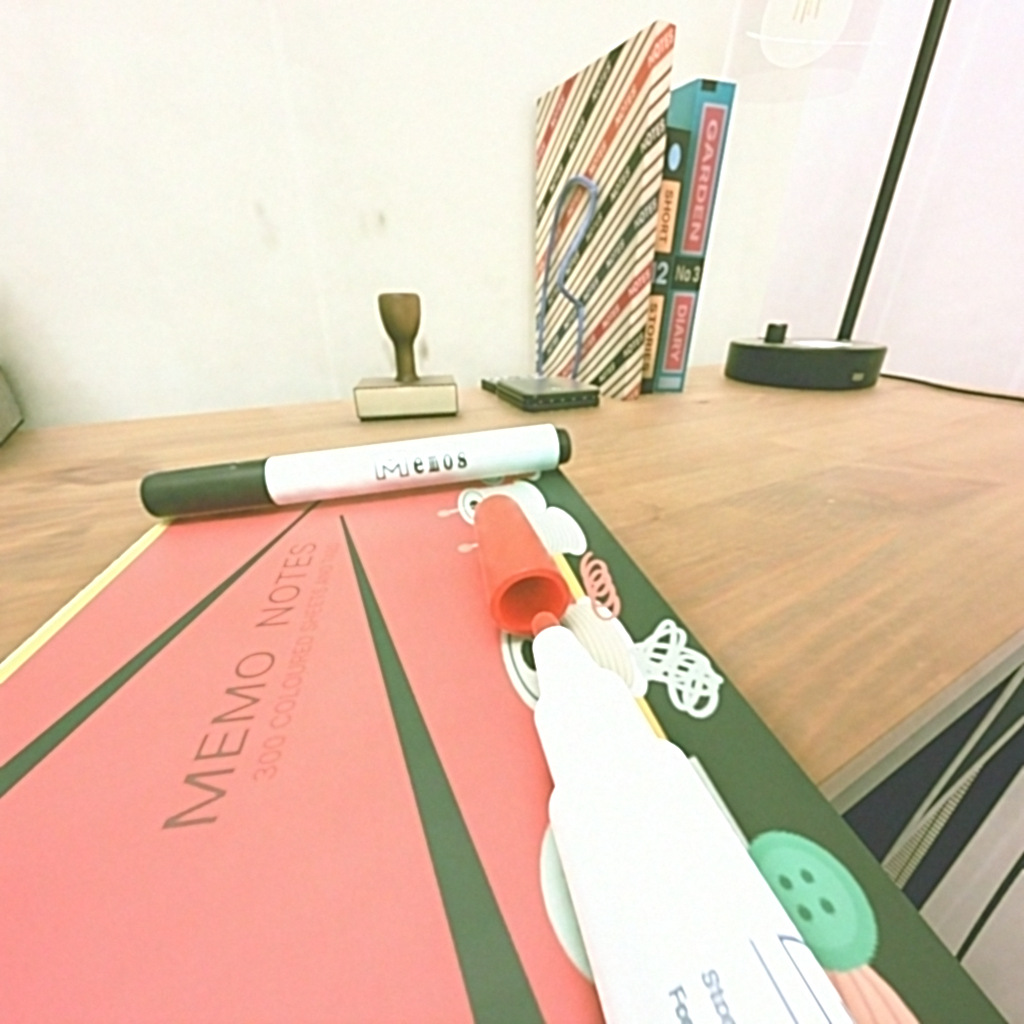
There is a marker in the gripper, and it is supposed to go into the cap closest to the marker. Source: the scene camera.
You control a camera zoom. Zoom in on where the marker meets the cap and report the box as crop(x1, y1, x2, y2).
crop(410, 460, 710, 760)
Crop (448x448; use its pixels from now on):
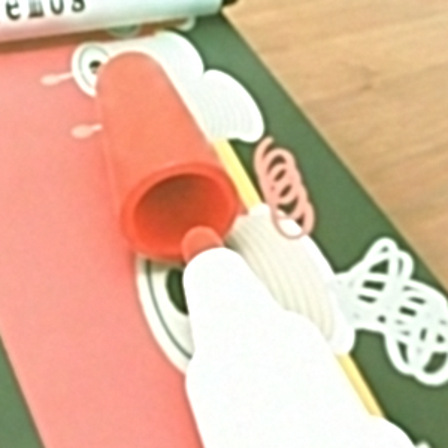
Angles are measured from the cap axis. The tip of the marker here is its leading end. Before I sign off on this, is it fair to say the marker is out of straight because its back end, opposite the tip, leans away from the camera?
No
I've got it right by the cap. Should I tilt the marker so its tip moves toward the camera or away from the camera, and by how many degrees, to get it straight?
Tip toward the camera, 3°
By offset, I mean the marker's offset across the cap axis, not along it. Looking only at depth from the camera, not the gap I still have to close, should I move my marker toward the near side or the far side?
Toward the far side.
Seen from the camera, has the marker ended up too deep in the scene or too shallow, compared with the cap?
Too shallow
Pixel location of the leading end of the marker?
(198, 238)
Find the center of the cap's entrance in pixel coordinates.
(181, 214)
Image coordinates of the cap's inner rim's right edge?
(227, 195)
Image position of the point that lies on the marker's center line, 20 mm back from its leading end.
(265, 388)
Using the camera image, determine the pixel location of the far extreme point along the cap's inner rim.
(195, 248)
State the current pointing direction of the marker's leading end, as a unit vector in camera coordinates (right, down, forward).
[-0.21, -0.39, 0.90]
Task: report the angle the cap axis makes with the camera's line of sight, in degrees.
41°
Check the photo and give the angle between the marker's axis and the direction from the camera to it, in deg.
40°
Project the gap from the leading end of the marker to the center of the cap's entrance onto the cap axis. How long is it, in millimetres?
9.0 mm
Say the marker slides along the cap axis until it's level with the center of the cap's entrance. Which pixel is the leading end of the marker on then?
(178, 189)
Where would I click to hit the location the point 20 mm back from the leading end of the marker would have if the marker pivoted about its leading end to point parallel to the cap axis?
(262, 400)
